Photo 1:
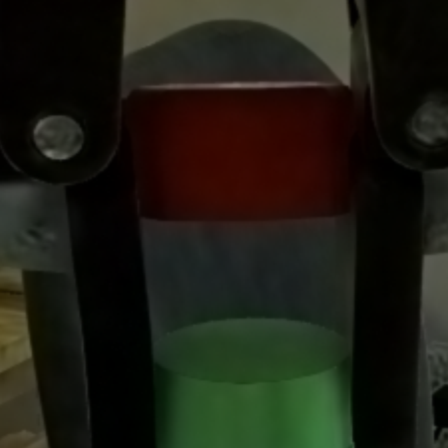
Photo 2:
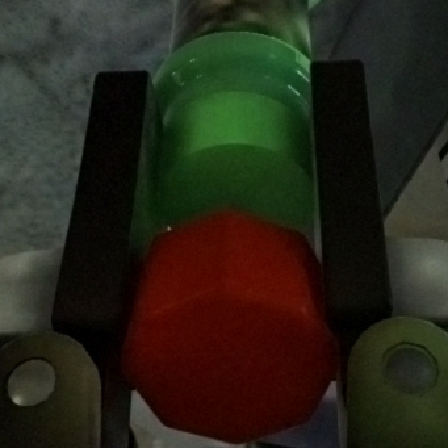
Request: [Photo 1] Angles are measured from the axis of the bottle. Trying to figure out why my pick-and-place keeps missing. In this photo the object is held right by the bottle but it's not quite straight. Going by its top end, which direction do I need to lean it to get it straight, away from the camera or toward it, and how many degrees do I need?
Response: Toward the camera, 11.3°
